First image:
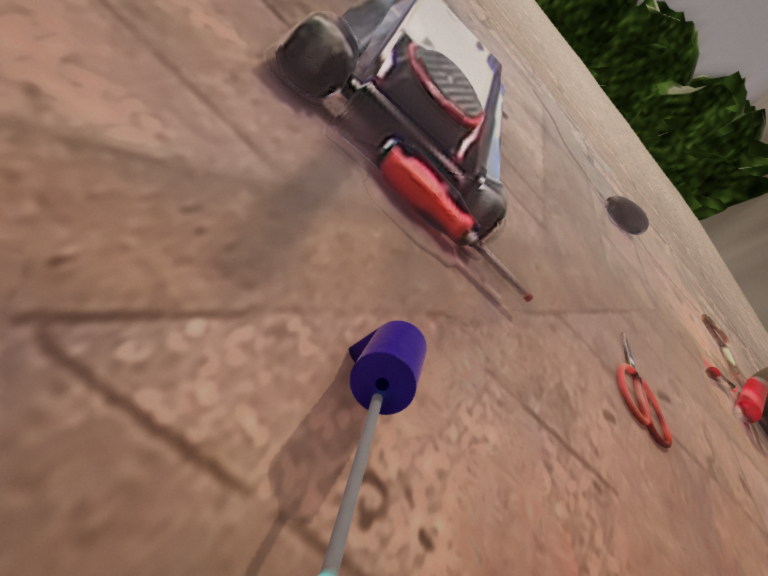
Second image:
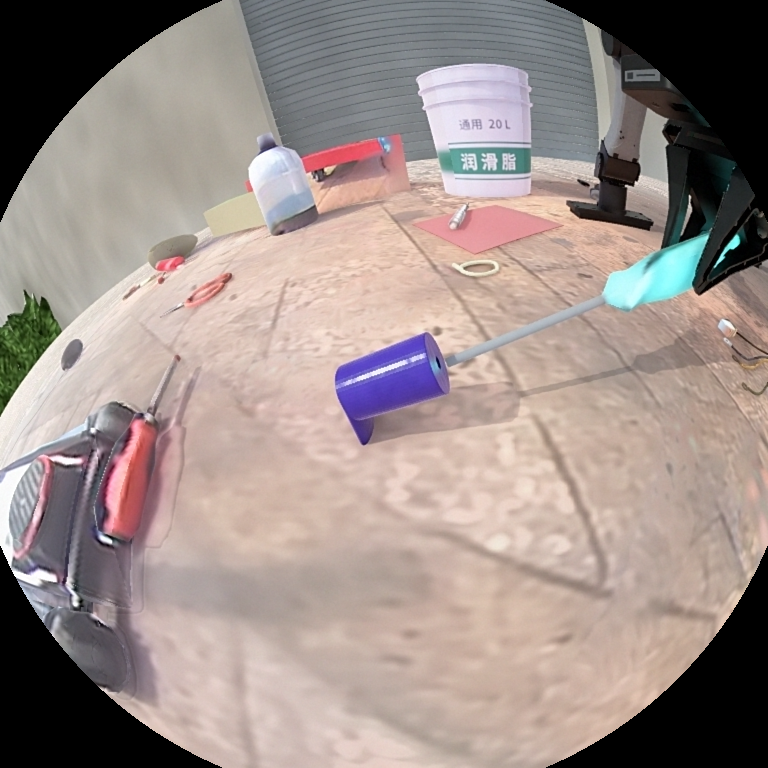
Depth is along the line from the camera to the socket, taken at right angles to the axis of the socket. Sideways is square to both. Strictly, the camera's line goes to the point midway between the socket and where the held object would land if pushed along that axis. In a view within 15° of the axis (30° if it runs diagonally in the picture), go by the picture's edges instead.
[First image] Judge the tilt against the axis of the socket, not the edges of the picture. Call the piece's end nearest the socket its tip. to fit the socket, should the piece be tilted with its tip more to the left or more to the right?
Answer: right
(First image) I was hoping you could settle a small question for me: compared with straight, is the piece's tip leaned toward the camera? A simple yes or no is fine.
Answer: Yes
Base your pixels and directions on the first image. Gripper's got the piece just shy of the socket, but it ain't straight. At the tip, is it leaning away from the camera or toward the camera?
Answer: Toward
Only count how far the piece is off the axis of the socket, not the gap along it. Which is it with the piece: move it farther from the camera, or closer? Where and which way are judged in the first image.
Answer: Move it closer to the camera, 6.3 mm.
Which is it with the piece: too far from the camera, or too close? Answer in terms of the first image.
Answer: Too far from the camera, 6.3 mm.
